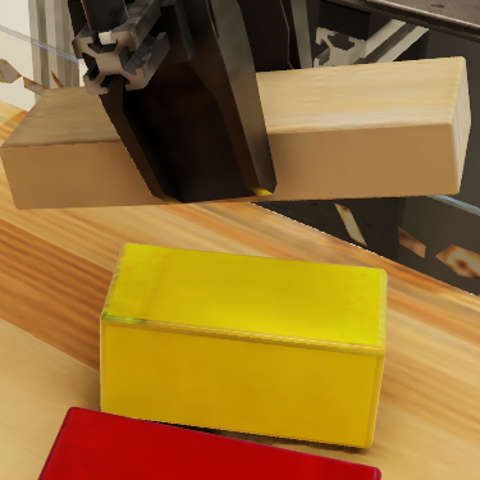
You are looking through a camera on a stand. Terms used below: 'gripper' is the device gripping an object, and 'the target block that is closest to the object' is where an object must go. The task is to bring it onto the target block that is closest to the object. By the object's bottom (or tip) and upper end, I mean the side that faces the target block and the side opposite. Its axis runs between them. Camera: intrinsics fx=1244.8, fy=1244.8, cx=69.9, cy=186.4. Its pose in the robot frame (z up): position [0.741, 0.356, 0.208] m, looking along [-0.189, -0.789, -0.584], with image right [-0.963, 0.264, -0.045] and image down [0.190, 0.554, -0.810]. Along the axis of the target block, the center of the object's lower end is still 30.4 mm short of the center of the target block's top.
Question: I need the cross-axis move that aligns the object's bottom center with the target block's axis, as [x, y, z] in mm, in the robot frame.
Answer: [-1.7, 3.6, 0.0]

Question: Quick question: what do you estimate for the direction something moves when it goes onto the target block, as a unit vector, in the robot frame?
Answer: [0.00, 0.00, -1.00]

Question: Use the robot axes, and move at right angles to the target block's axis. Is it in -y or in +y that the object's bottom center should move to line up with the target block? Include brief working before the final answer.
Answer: Move right ≈ 3.0 mm, along [-0.92, 0.39, 0.00]
Move away from the camera ≈ -2.7 mm, along [-0.39, -0.92, 0.00]
y: 3.0 × 0.39 + -2.7 × -0.92 = 3.7 mm
Answer: +y

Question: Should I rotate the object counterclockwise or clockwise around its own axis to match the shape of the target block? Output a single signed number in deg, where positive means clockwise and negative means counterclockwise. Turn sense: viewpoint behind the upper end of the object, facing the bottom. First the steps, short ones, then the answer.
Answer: Across its bottom, its midline runs from [39, 178] to [465, 158]
Matched to the target block, that would run from [32, 189] to [466, 146]
So it's rolled about 6° clockwise
Answer: -6

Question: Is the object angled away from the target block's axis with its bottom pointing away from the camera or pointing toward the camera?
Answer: toward

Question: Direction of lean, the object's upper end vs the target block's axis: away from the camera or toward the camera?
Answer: away

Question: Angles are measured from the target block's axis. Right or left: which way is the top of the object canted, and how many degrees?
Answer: Left, 12 degrees

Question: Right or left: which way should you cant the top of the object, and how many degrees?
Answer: Right, 12 degrees

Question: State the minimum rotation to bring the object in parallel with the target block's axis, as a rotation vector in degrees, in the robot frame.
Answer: [-11, -8, 0]

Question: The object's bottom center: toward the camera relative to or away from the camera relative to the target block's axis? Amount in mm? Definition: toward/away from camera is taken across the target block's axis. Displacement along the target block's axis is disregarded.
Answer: away, 2.7 mm

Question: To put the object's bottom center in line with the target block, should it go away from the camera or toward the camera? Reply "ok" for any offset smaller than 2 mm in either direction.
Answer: toward
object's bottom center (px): [237, 168]
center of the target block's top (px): [246, 291]
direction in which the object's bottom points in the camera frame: [0.23, 0.87, 0.44]
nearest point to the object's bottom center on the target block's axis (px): [251, 177]
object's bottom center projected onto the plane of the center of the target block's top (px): [232, 283]
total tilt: 14°
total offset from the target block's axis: 4.0 mm
